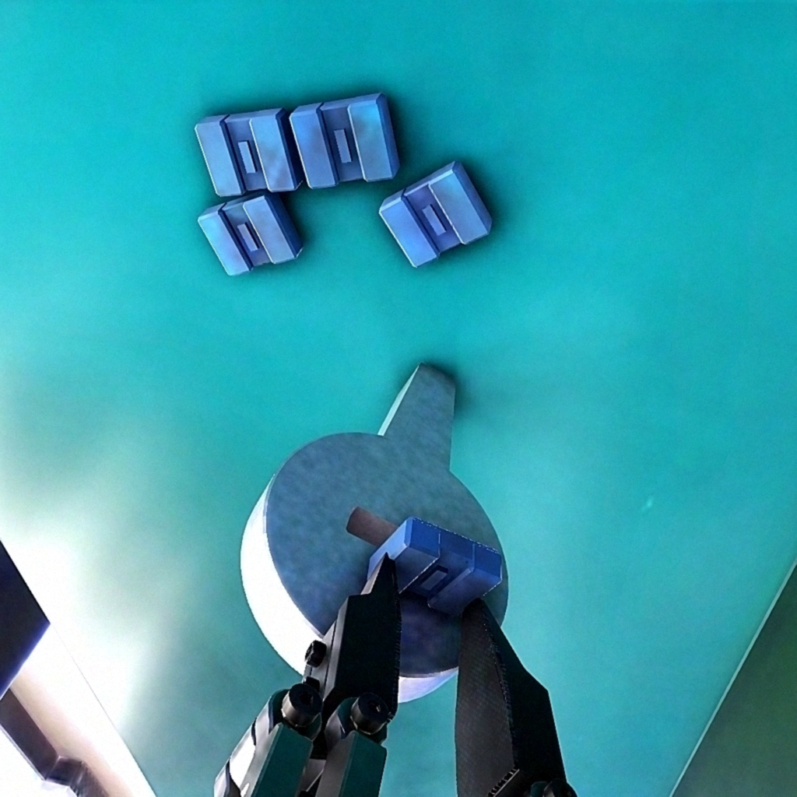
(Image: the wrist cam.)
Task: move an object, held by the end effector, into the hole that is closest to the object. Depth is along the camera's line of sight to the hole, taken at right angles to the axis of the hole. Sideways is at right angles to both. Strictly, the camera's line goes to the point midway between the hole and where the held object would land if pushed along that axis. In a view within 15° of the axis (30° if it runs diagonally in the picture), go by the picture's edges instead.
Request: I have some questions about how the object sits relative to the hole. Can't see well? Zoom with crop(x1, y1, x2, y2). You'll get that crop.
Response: crop(230, 490, 500, 760)
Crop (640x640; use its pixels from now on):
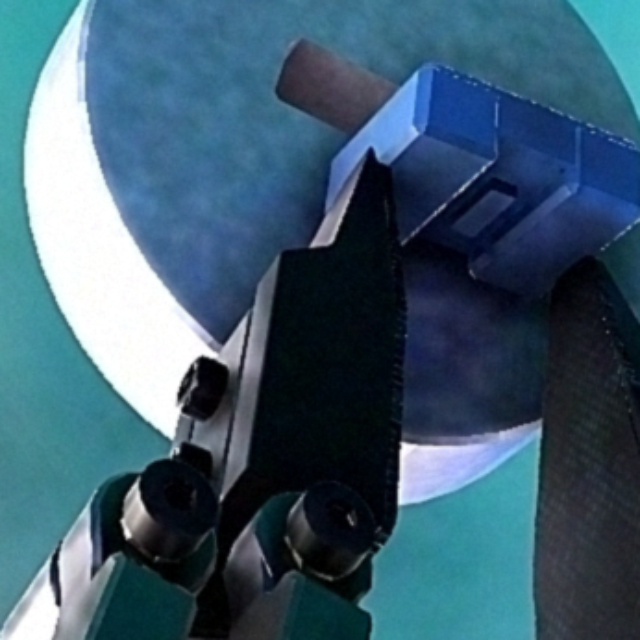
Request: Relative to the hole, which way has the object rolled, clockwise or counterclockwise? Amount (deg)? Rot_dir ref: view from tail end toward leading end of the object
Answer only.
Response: counterclockwise, 7°
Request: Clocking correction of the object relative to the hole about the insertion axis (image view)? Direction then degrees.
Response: CW 7 deg
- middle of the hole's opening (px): [389, 117]
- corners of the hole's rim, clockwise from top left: [294, 32], [500, 137], [486, 203], [272, 96]
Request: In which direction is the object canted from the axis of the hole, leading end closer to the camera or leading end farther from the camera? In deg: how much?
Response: 0°
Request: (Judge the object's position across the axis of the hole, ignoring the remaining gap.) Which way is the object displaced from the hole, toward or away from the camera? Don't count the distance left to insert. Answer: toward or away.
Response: toward
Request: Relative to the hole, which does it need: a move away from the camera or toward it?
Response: away
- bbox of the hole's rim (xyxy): [272, 32, 500, 203]
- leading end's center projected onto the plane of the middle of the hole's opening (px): [430, 233]
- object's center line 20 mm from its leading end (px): [519, 151]
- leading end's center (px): [434, 229]
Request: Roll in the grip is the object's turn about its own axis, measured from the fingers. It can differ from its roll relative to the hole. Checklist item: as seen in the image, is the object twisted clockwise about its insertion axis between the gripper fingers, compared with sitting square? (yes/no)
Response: No
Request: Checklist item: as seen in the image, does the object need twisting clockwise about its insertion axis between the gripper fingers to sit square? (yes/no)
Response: Yes
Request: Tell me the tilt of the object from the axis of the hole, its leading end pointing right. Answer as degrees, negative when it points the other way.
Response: -1
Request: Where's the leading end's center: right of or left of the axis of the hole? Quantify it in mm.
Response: right, 13.2 mm
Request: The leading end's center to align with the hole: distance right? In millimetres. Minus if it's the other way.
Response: -13.2
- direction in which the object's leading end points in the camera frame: [-0.47, 0.61, 0.64]
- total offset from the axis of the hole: 15.7 mm
